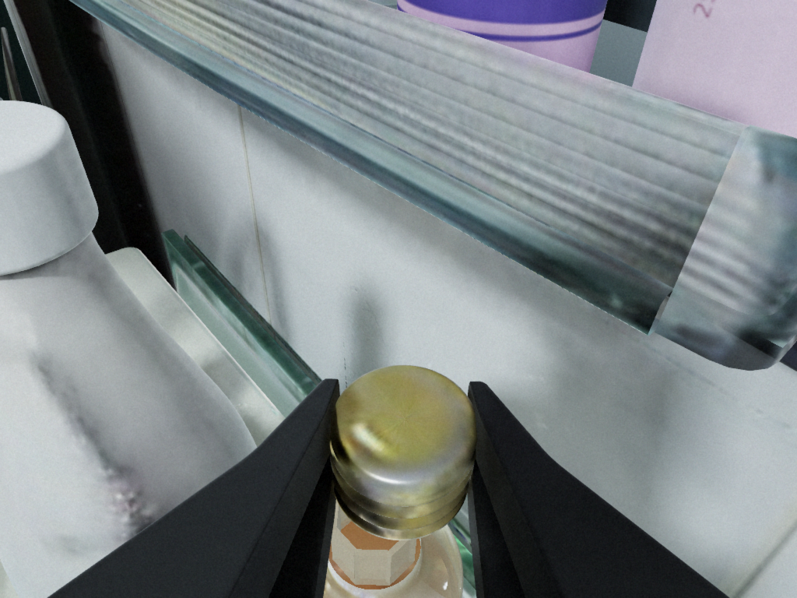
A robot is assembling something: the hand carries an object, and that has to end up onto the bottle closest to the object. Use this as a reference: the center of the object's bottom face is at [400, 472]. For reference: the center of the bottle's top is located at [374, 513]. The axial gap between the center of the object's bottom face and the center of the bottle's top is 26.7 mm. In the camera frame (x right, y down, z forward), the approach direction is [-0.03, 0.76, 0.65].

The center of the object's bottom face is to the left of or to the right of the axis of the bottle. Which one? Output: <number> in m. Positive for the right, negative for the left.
0.0051
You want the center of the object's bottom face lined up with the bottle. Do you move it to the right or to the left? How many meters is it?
left, 0.0051 m
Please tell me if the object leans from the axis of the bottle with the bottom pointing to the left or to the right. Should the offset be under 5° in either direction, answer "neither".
neither
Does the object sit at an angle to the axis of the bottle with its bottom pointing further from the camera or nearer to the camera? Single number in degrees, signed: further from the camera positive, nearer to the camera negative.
4
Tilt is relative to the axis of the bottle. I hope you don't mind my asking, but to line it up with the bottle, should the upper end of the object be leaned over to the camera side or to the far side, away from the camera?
Far side
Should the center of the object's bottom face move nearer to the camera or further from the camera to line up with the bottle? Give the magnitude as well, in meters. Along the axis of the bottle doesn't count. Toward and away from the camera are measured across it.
further, 0.0063 m
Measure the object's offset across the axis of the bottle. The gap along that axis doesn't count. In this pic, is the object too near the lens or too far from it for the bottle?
Too near
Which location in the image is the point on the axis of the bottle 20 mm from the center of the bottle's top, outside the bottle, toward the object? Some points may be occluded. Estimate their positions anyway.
[375, 463]
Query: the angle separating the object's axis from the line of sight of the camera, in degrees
29°
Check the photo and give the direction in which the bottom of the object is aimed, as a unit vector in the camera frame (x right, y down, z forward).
[-0.02, 0.71, 0.70]
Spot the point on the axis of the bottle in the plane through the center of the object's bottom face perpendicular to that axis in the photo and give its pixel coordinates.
[375, 443]
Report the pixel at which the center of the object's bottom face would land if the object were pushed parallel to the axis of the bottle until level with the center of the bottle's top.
[396, 541]
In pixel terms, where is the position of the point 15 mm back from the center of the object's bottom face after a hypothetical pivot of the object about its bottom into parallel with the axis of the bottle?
[403, 423]
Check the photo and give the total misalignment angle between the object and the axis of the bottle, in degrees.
4°
